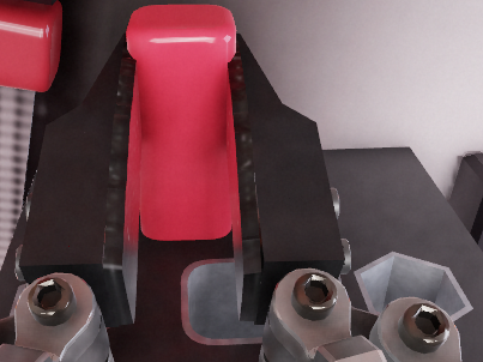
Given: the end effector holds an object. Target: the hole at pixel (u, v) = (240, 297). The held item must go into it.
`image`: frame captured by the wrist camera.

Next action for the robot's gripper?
Tilt the object's back end 2.4° toward the viewer, pivoting on its leading end. Move the object 12.1 mm to the right and 16.1 mm toward the viewer. Then push it straight in.

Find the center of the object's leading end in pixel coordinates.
(186, 213)

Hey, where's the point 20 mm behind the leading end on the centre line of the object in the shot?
(184, 136)

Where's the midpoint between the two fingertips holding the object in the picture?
(182, 39)

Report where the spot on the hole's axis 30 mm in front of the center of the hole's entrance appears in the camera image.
(244, 184)

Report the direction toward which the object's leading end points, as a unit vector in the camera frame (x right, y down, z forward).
[0.00, 0.86, 0.51]

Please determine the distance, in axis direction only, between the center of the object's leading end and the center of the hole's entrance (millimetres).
11.1

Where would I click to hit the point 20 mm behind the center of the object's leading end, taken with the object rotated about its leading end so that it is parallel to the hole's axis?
(184, 138)

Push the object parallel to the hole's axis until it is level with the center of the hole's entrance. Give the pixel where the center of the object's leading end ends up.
(187, 249)
